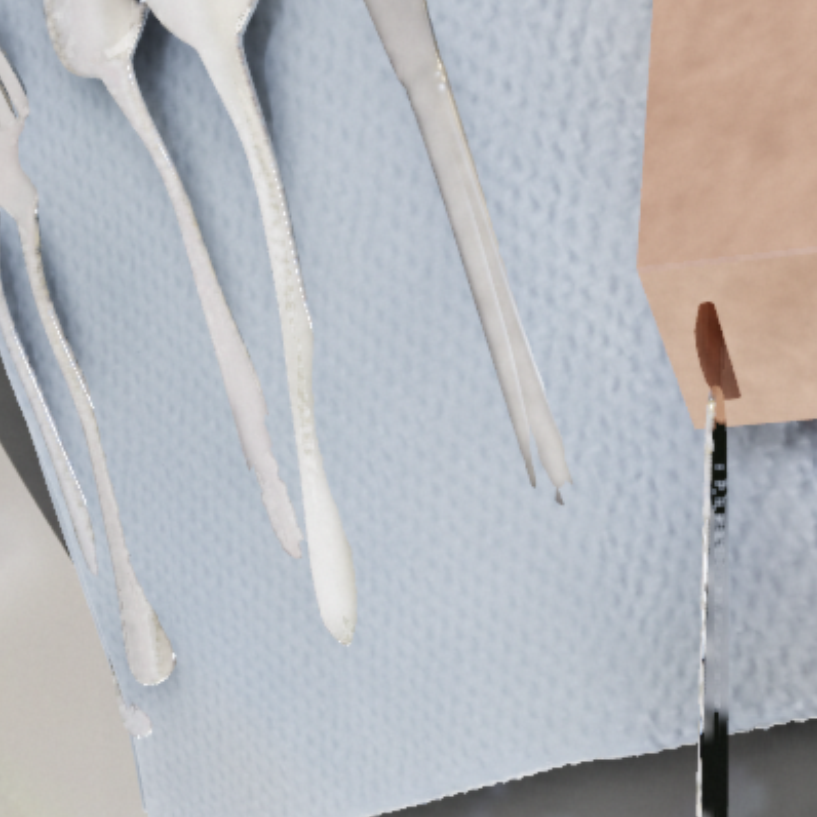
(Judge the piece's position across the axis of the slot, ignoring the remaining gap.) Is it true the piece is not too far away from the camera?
Yes

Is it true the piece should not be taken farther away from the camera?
No

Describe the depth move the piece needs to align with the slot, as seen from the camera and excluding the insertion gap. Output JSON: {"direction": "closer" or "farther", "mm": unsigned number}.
{"direction": "farther", "mm": 4.3}

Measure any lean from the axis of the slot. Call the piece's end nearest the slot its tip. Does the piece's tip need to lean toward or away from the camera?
It needs to lean away from the camera.

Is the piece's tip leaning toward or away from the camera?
It's leaning toward the camera.
